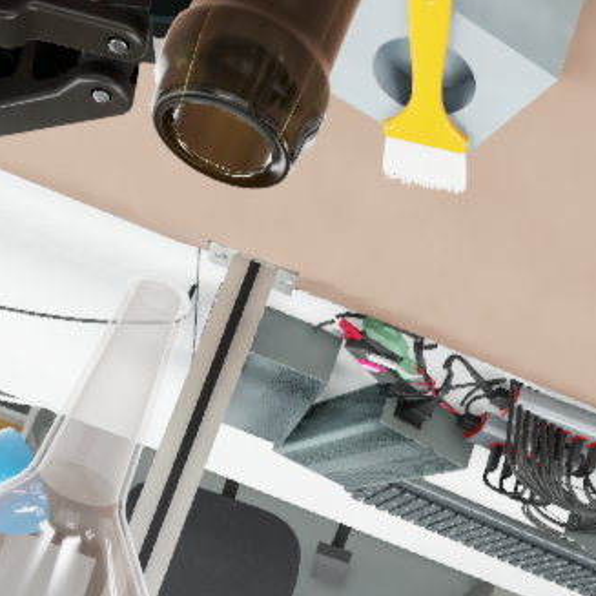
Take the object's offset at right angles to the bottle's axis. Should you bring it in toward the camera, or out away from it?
In toward the camera
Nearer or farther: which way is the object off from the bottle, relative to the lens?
Farther
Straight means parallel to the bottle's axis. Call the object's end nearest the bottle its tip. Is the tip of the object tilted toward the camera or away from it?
away
